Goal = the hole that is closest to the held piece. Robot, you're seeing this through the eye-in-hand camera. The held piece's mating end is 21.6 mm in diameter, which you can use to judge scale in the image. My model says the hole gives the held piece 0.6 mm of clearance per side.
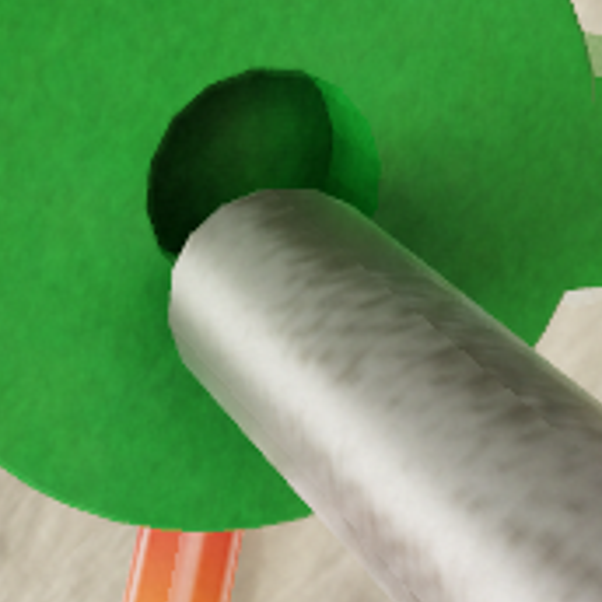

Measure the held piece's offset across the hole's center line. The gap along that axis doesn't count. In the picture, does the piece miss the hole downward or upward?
It misses downward in the picture.
